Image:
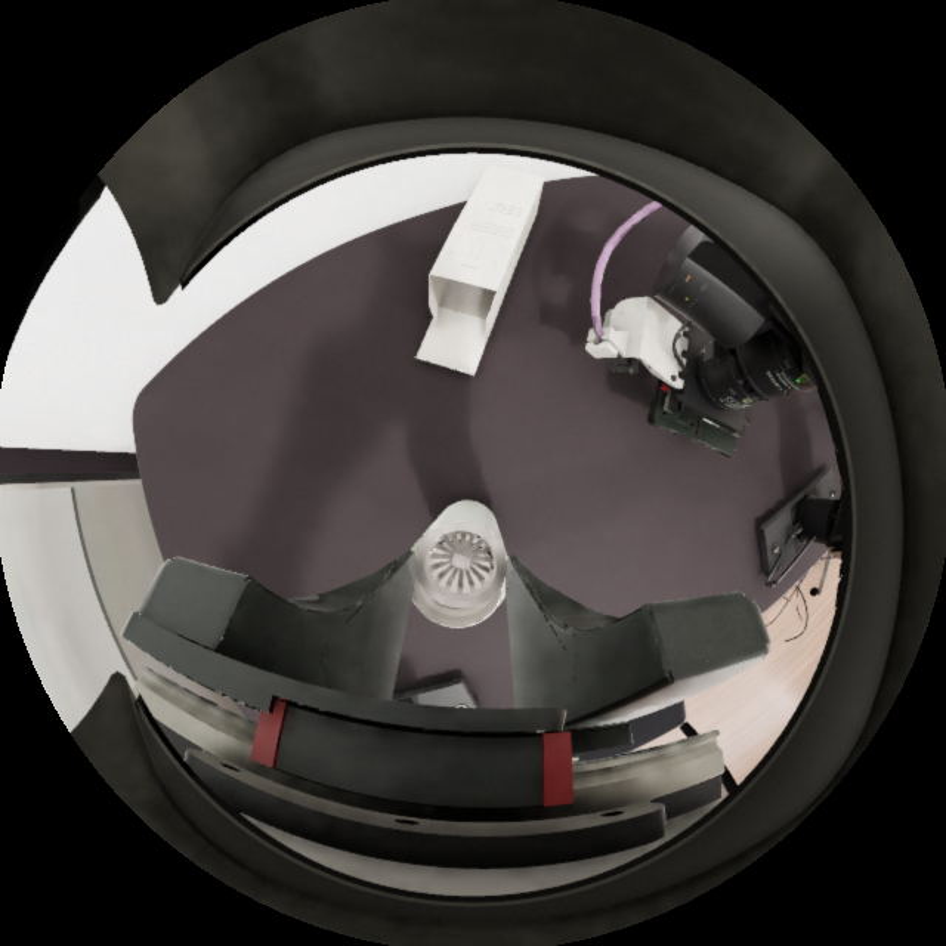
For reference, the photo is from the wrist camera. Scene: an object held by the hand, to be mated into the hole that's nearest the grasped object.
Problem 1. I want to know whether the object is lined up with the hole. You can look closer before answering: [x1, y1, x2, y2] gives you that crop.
[340, 460, 600, 720]
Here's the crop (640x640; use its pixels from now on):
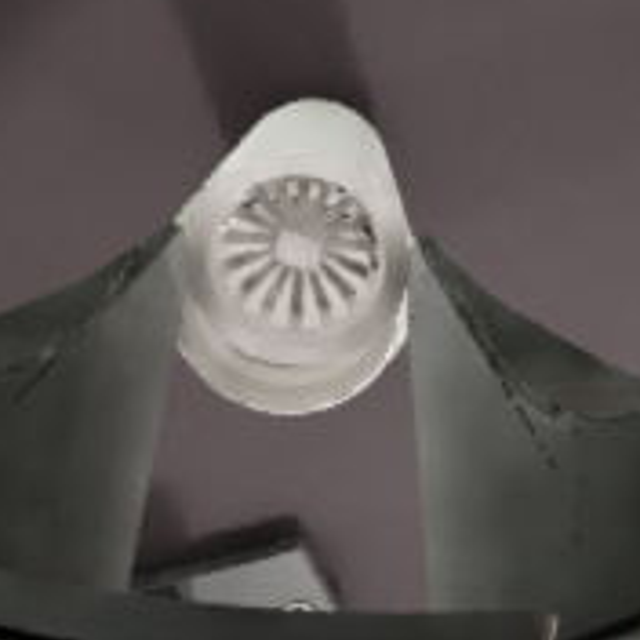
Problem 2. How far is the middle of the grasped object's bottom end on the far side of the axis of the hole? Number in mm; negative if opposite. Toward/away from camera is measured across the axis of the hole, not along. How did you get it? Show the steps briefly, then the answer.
Leading end at [300, 239], hole at [283, 310]
Gap along the axis ≈ 0.5 mm
Pushed straight in, it lands at [300, 239]
Its miss has a component of 73.0 px to the near side
Scale that way ≈ 4.5 px/mm
Offset = 73.0 / 4.5 = 16.2 mm
Answer: -16.2
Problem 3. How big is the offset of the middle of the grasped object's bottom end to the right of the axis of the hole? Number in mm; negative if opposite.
0.4
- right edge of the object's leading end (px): [373, 254]
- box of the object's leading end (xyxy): [226, 166, 375, 309]
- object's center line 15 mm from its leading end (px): [296, 259]
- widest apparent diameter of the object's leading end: 149 px
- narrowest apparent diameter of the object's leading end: 141 px
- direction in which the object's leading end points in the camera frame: [0.02, 0.00, 1.00]
